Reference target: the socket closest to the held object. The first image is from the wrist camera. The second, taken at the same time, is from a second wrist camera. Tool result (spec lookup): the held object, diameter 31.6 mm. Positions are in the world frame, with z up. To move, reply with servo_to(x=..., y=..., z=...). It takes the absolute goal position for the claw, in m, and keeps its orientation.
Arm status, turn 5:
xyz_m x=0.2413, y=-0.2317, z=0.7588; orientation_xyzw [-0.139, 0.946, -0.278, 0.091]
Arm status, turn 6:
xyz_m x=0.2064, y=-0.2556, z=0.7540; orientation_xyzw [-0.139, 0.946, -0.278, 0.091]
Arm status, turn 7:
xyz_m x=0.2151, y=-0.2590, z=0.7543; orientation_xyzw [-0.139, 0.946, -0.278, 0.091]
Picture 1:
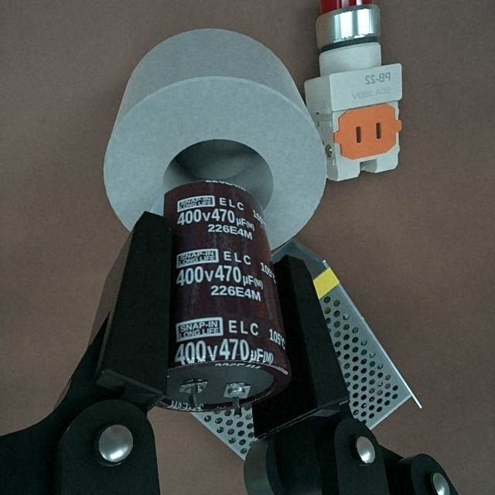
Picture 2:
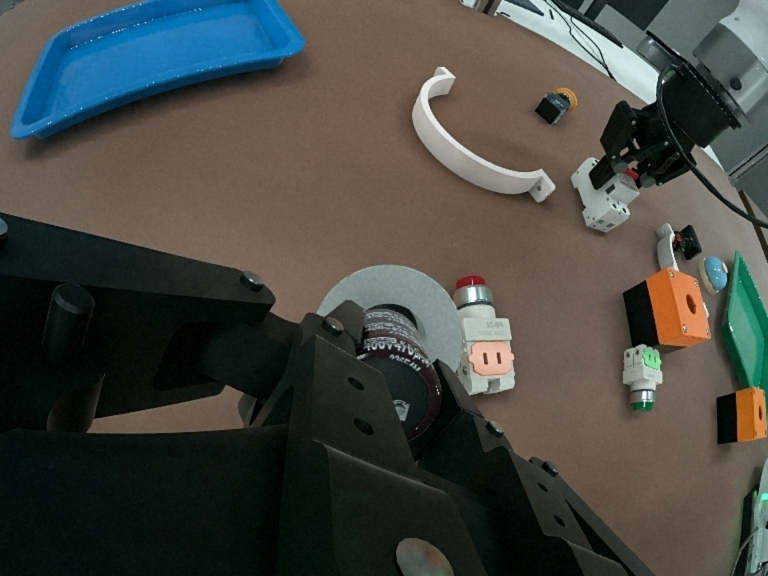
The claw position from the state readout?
x=0.2151, y=-0.2590, z=0.7543
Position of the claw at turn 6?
x=0.2064, y=-0.2556, z=0.7540
